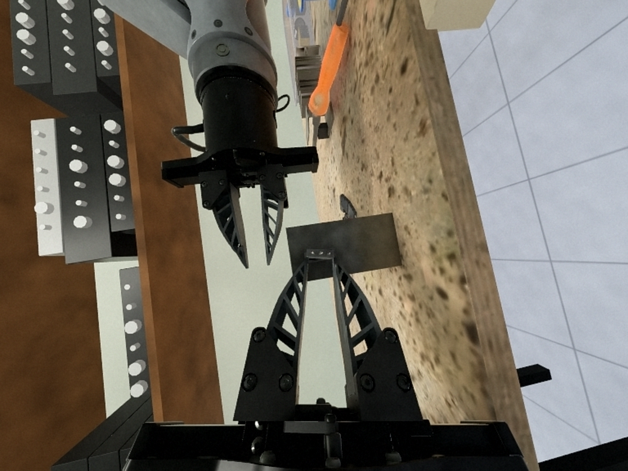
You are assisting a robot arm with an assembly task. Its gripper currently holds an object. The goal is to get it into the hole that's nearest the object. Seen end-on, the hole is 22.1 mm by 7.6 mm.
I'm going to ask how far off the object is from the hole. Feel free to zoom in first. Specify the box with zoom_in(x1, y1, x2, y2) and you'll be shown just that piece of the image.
zoom_in(280, 210, 380, 310)
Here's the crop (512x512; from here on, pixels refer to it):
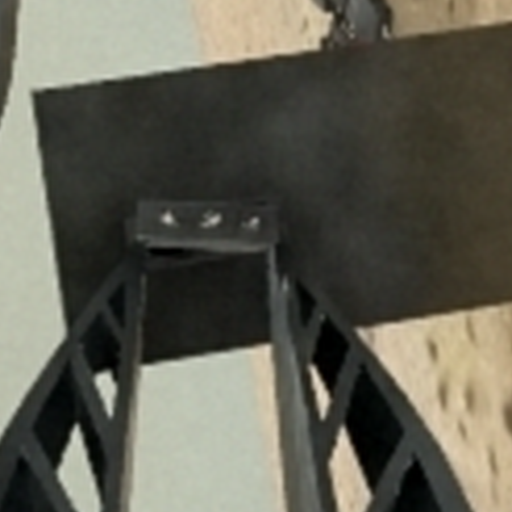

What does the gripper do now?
Tilt the object's tail end 4° right and 5° toward the bottom of the picture, pivoting on its leading end. Twist it 12° counterclockwise, as seen from its tail end. Shift the object 1.9 mm right. Then push it straight in.
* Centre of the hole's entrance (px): [207, 232]
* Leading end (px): [201, 233]
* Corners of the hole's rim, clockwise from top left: [140, 220], [266, 200], [273, 244], [147, 265]
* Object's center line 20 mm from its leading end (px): [206, 224]
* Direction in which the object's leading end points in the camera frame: [-0.01, 0.17, 0.99]
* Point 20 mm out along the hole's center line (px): [221, 235]

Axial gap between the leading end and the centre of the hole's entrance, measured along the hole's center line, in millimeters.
Hard to tell from nearly end-on: about 4 to 22 mm. A side view would help.
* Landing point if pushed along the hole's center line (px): [196, 232]
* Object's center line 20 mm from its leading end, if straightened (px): [215, 236]
